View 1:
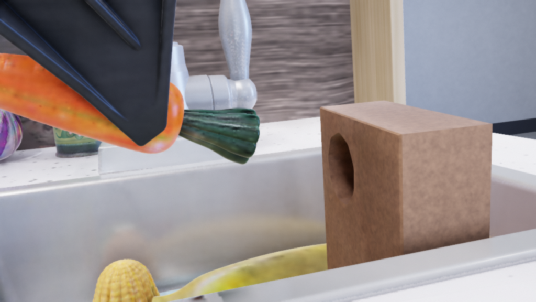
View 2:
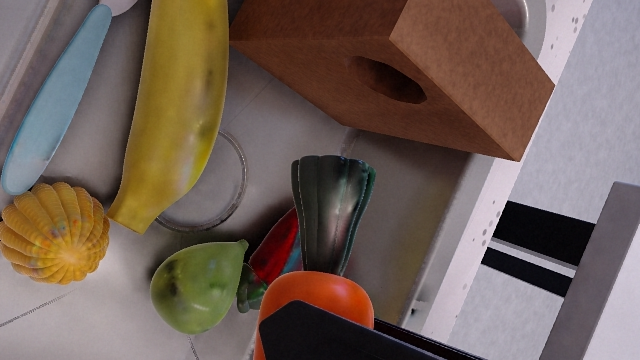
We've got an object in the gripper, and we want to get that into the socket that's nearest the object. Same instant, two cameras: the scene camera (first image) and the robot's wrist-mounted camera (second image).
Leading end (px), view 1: (250, 137)
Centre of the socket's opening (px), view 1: (340, 168)
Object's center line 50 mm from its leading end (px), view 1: (128, 109)
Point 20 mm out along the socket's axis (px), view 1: (293, 174)
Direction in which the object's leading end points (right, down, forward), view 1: [0.91, 0.20, 0.37]
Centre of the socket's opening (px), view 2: (384, 81)
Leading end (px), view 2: (334, 164)
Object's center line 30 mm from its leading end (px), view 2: (319, 273)
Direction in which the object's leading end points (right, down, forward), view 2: [0.14, -0.95, 0.28]
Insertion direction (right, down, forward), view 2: [0.45, -0.89, 0.09]
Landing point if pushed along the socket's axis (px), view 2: (388, 57)
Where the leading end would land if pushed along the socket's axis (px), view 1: (327, 129)
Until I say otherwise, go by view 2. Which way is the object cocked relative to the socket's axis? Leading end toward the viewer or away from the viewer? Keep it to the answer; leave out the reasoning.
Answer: Away
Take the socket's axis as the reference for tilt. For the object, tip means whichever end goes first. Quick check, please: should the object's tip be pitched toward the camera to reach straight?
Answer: Yes
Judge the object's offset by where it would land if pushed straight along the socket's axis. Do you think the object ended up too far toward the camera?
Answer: Yes
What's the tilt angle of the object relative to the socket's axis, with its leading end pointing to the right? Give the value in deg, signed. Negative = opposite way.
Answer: -18
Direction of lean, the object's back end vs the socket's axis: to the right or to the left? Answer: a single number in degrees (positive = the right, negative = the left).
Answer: 18
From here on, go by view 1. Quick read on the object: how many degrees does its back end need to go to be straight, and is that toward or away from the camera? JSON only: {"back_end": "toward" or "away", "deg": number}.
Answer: {"back_end": "away", "deg": 12}
